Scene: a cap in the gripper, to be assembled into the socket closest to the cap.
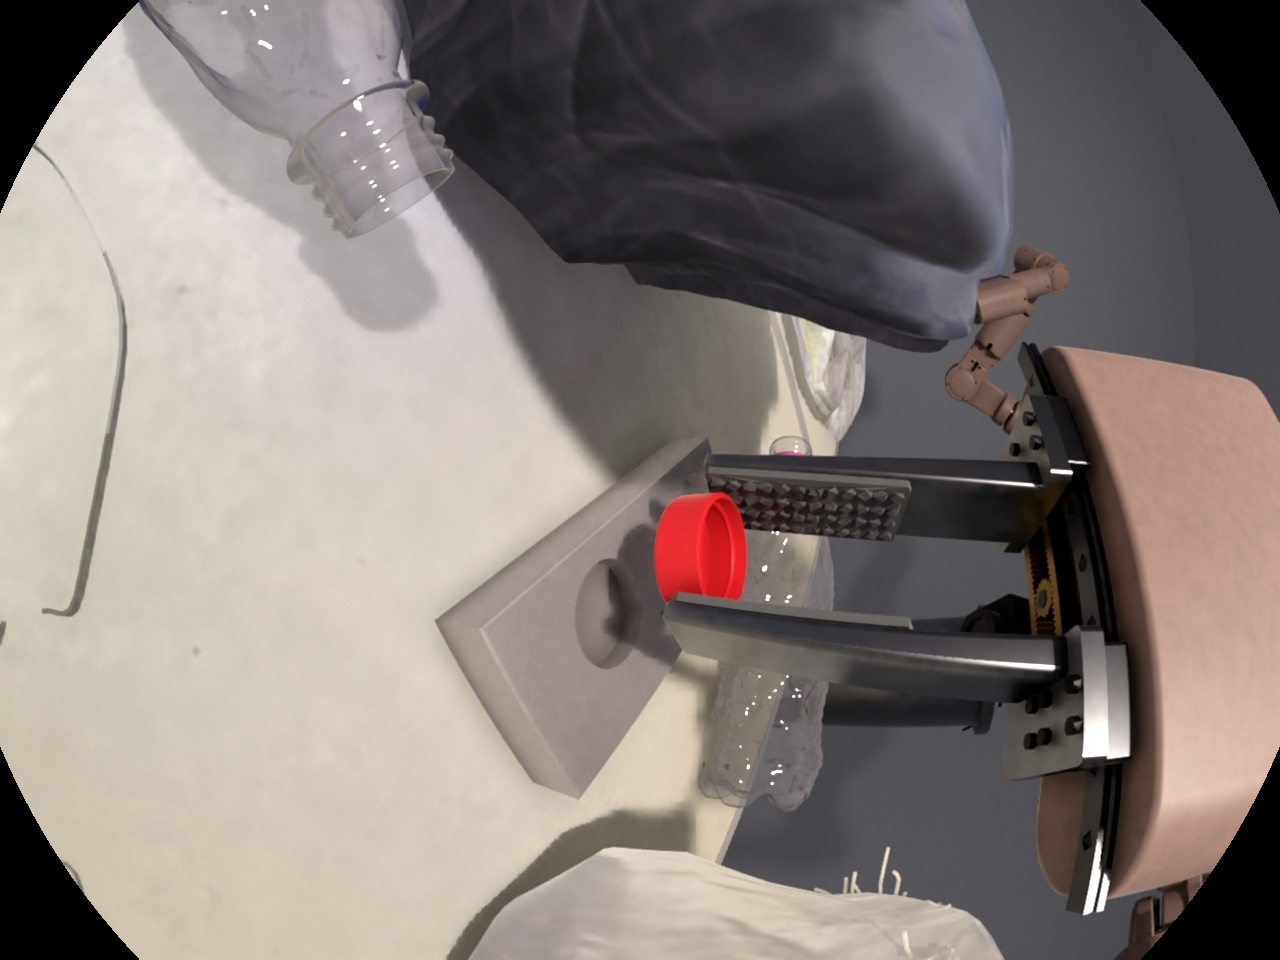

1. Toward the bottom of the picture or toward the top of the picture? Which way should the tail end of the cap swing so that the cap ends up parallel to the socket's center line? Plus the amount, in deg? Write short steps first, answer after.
Leading end at (683, 556)
10 mm back along its center line: (720, 555)
If it were straight, that would be at (720, 554)
The difference has a component of 0.6 px toward the bottom of the picture
At about 4.12 px/mm, that's 0.6 / 4.12 = 0.1 mm
Its tail end leans asin(0.1 / 10) = 1° that way, so its leading end points toward the top of the picture
Final answer: up, 1°

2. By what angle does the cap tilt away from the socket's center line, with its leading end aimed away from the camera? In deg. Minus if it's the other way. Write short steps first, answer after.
If it were straight, the cap would be seen about 62° from end-on
It's seen about 62° from end-on
Its tail end leans 62 - 62 = 0°
Final answer: 0

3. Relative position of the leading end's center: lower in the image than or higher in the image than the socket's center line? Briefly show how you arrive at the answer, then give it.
Leading end at (683, 556), socket at (611, 613)
Gap along the axis ≈ 23.3 mm
Pushed straight in, it lands at (609, 557)
Its miss has a component of 55.9 px toward the top of the picture
Scale that way ≈ 3.58 px/mm
Offset = 55.9 / 3.58 = 15.6 mm
Final answer: higher

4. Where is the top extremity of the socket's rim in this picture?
(612, 558)

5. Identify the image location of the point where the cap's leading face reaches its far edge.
(709, 559)

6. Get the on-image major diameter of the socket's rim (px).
111 px

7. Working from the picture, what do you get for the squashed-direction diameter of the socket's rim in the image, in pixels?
67 px

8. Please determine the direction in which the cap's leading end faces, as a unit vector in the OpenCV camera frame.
[-0.84, 0.09, 0.54]

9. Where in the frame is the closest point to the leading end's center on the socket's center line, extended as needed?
(686, 617)
